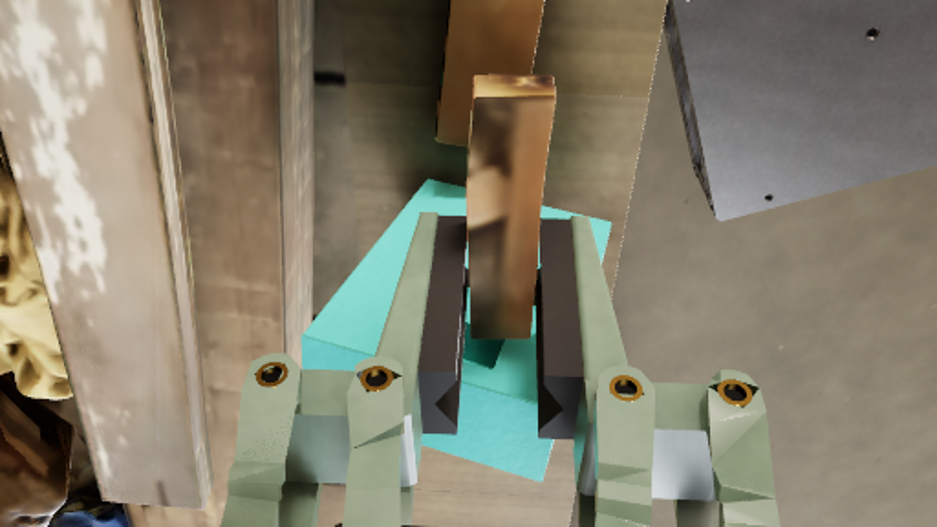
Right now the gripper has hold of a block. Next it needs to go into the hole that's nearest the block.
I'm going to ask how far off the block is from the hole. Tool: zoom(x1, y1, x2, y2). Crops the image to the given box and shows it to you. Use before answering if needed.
zoom(370, 80, 730, 440)
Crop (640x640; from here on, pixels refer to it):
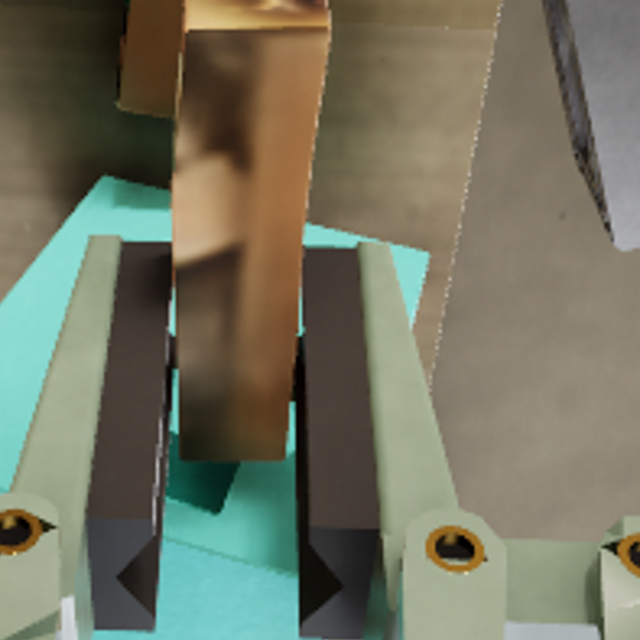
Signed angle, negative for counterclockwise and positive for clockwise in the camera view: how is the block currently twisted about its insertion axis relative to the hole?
-15°
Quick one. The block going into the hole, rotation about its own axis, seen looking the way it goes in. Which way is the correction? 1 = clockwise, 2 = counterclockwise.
1
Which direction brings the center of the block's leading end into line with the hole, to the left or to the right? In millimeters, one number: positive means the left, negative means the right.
10
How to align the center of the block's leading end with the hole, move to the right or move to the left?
Left
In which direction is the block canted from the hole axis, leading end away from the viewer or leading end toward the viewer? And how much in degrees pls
Away, 8°
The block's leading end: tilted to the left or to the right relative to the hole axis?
Right
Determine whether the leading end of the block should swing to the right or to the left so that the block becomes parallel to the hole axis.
Left
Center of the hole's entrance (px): (164, 463)
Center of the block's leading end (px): (231, 439)
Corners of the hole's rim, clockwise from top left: (114, 415), (245, 451), (218, 516), (79, 476)
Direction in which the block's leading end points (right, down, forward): [0.00, 0.75, 0.67]
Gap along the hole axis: 6 mm
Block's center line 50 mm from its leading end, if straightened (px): (279, 141)
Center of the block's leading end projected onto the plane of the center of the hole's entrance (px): (227, 468)
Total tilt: 9°
